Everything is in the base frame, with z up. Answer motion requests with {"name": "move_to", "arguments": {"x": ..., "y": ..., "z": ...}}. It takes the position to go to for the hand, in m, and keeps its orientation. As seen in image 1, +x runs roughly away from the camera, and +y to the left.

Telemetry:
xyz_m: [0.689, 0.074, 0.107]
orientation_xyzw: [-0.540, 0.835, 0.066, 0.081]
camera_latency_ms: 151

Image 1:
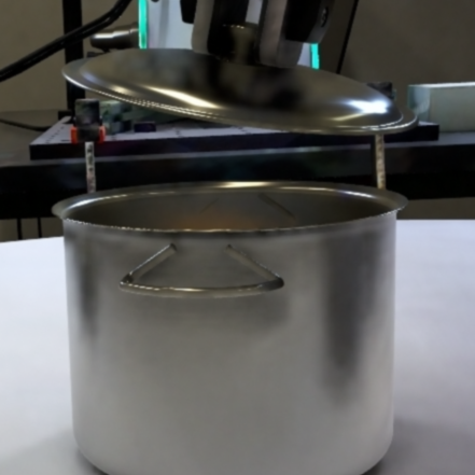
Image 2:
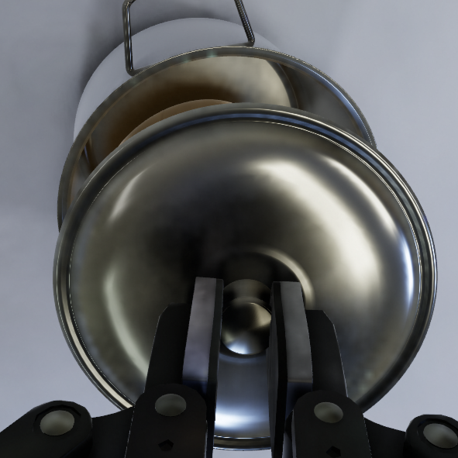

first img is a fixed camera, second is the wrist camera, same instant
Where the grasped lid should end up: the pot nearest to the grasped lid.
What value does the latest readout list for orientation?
[-0.540, 0.835, 0.066, 0.081]
